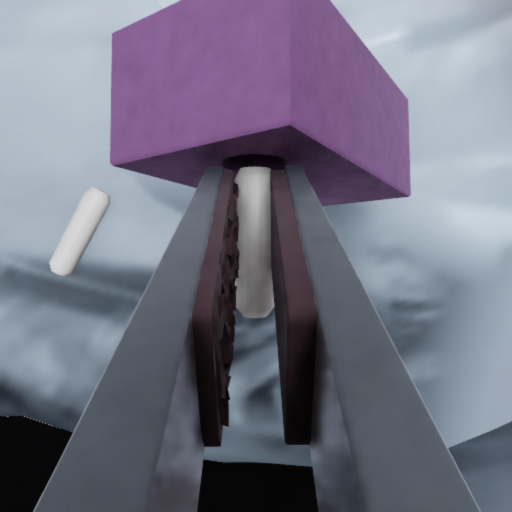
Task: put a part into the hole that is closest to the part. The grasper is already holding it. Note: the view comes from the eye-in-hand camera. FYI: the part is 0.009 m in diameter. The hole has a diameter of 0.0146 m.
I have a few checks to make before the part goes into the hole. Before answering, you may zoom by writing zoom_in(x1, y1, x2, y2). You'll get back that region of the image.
zoom_in(180, 110, 390, 320)
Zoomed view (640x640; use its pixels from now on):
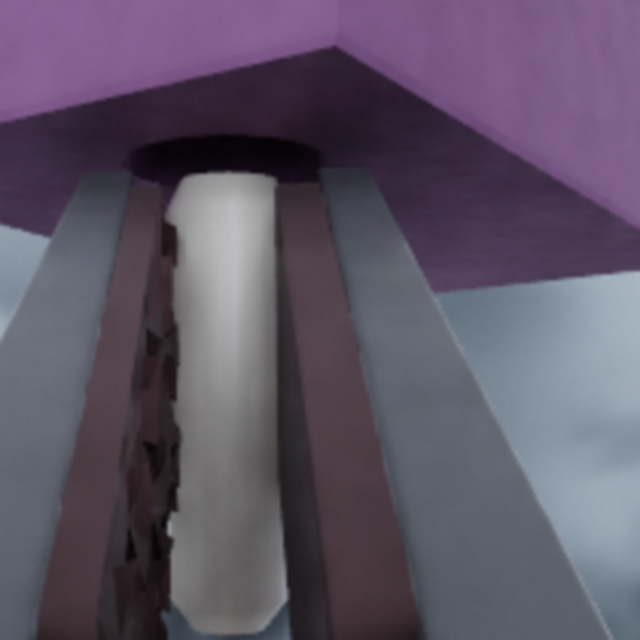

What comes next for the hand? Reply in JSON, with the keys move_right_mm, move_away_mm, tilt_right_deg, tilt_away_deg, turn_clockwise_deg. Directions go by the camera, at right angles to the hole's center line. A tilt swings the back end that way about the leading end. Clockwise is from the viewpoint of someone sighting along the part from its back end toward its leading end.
{"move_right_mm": -0.2, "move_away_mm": 0.0, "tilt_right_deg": 0, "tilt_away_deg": -7, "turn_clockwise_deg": 0}

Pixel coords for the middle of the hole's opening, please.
(226,164)

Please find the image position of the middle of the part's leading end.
(229,172)

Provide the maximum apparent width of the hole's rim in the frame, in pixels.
209 px

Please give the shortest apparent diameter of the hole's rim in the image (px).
57 px

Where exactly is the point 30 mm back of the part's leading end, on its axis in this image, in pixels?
(228,590)

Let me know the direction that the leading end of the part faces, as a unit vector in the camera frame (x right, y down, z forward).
[0.00, -1.00, -0.05]

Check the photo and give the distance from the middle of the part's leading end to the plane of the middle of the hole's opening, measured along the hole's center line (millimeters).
0.6 mm

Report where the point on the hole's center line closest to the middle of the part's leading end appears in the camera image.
(226,172)

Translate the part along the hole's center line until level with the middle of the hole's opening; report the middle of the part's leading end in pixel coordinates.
(229,164)
